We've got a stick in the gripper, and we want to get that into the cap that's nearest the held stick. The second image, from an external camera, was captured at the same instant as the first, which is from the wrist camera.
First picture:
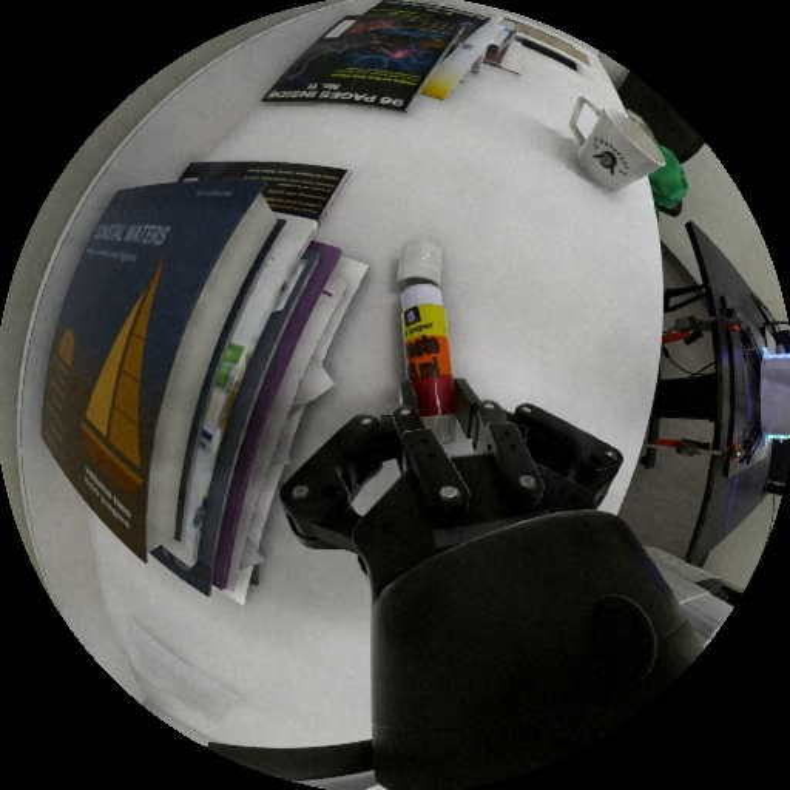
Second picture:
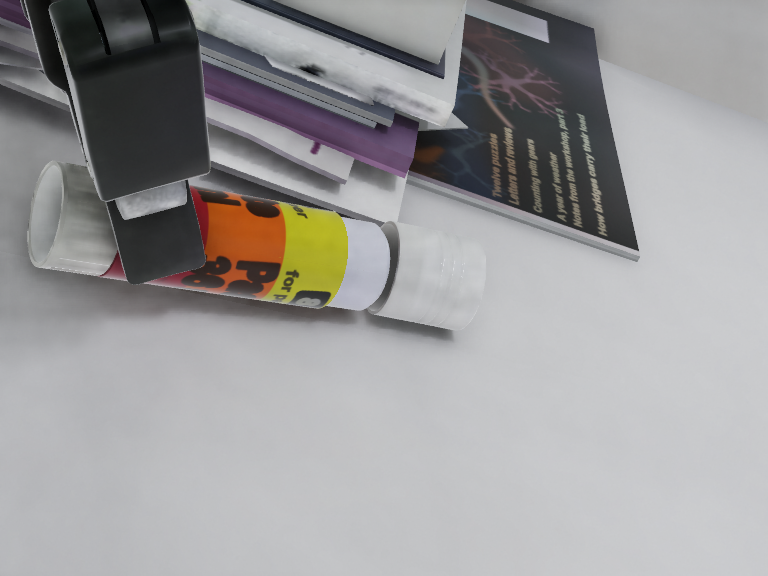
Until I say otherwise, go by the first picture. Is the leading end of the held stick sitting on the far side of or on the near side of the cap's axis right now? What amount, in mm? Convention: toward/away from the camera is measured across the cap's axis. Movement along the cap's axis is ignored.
near side, 0.2 mm
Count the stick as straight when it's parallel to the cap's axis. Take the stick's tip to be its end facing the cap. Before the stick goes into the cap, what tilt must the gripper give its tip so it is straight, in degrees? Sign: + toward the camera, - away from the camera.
+2.8°
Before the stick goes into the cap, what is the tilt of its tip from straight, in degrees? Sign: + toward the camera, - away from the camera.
-2.8°
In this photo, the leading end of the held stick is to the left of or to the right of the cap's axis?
right
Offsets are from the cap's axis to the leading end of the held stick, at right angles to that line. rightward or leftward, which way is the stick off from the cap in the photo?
rightward
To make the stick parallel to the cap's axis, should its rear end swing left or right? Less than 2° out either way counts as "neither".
left
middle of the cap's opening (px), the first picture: (418, 285)
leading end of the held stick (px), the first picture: (420, 291)
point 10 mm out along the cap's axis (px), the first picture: (417, 299)
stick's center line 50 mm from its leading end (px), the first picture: (428, 362)
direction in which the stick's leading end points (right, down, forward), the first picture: [-0.08, -0.99, 0.07]
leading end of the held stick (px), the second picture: (370, 267)
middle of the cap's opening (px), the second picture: (380, 267)
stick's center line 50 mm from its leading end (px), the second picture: (219, 242)
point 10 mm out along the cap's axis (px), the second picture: (350, 261)
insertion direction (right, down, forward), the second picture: [0.92, 0.18, 0.34]
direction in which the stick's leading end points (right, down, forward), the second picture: [0.85, 0.13, 0.50]
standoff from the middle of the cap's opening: 4.1 mm
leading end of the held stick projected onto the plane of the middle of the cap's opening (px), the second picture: (382, 269)
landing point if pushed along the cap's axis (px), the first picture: (421, 285)
